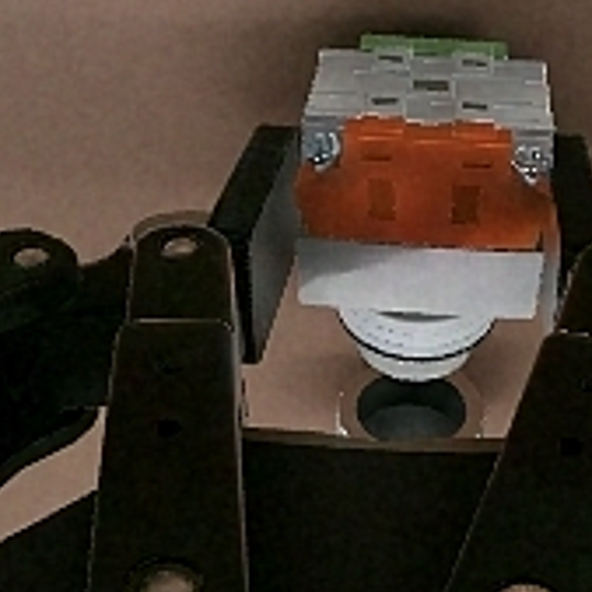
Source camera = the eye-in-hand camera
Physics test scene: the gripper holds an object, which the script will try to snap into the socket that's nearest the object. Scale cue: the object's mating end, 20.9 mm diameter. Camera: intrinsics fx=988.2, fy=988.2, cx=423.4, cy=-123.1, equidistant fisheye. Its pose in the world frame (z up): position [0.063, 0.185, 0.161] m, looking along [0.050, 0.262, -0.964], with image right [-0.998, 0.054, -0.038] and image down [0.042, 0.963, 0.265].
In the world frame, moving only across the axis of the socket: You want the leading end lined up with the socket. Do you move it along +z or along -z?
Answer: -z

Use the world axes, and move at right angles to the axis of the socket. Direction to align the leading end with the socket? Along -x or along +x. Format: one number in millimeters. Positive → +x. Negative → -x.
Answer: 0.0

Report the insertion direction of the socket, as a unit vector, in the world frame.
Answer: [0.09, 1.00, -0.02]

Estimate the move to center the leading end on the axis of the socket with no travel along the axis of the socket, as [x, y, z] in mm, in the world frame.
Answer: [0.0, 0.0, -1.8]

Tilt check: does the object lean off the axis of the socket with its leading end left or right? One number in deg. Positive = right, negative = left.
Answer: -1

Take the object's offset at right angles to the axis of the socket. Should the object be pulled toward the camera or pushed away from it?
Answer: pushed

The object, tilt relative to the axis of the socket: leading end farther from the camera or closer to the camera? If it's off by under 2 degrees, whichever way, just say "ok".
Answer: Farther

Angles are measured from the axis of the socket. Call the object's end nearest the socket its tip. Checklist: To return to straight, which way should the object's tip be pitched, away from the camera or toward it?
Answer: The tip should be pitched 4° toward the camera.

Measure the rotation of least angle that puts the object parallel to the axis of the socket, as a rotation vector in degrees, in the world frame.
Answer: [4, 0, 1]

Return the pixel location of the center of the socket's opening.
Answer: x=411, y=408

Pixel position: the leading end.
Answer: x=414, y=338

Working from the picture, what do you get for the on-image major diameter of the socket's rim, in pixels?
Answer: 111 px

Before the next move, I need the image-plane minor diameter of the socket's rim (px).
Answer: 77 px

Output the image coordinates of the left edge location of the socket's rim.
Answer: x=355, y=405

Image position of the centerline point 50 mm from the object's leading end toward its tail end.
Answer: x=429, y=113

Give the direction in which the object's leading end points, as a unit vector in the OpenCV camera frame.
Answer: [-0.05, 0.93, 0.36]

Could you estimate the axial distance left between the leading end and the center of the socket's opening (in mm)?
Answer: 21.1 mm

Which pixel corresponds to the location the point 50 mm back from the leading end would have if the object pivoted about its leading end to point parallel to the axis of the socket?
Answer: x=426, y=99

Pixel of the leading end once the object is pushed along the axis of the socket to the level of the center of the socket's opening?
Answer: x=411, y=415
